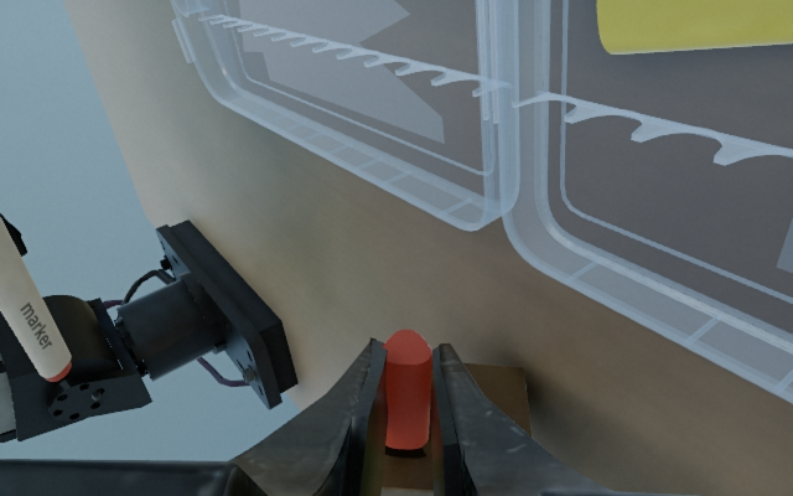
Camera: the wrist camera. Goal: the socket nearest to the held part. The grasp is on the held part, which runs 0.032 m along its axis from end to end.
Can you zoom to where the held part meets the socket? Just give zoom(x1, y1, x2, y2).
zoom(270, 266, 500, 496)
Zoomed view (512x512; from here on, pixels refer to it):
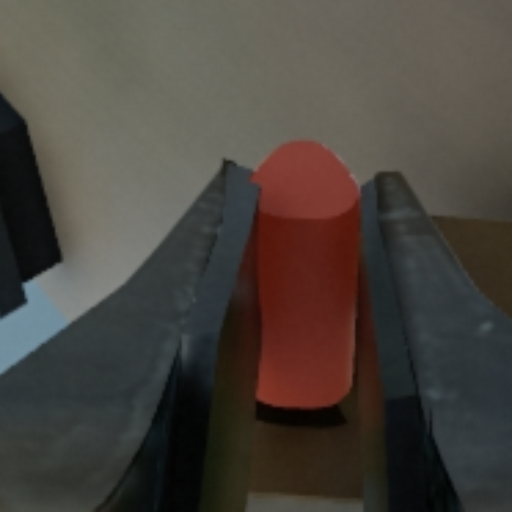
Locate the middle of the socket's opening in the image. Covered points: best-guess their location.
(299, 364)
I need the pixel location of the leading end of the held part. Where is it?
(298, 367)
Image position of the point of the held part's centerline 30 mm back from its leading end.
(302, 196)
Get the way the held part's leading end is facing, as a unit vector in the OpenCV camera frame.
[0.00, 0.79, 0.61]
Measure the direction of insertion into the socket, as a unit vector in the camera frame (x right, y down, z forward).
[-0.09, 0.66, 0.75]
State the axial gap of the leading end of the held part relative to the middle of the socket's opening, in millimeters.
6.3 mm
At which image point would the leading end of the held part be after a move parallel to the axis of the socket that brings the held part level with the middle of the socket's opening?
(293, 389)
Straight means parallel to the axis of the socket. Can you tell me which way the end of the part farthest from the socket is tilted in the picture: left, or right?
Left
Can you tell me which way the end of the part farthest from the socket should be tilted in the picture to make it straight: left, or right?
Right
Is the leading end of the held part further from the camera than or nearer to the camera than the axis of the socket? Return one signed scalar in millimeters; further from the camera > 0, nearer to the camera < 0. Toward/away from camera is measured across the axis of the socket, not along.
-3.3
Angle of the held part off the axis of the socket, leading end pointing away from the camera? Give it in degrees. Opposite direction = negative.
-10
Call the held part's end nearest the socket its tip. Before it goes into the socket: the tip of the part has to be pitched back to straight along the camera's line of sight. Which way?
Away from the lens
